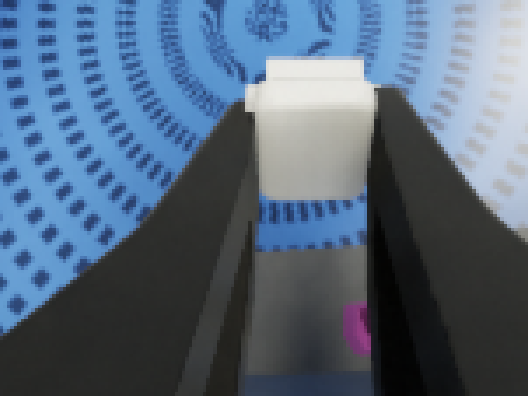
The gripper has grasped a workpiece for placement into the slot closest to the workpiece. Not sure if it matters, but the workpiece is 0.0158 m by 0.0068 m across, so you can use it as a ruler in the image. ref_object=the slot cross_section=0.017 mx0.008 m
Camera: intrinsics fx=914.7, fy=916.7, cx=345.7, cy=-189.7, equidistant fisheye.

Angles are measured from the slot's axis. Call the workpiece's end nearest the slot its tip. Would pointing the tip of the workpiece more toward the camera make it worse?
No
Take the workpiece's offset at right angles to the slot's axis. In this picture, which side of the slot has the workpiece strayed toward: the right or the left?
It has strayed toward the left.
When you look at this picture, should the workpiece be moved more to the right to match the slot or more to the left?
right
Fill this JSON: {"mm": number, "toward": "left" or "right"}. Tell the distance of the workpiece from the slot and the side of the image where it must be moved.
{"mm": 5.9, "toward": "right"}
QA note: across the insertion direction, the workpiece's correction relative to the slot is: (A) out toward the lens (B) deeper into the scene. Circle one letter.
A
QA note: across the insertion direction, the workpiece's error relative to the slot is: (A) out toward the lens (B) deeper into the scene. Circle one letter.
B
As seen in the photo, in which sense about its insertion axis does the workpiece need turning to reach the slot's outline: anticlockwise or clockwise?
clockwise
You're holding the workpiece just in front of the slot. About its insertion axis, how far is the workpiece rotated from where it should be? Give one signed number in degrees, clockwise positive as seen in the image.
-4°
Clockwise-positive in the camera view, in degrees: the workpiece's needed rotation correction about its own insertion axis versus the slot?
4°
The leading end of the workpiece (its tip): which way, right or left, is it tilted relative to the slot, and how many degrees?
Left, 11°
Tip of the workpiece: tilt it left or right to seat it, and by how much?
Right by 11°
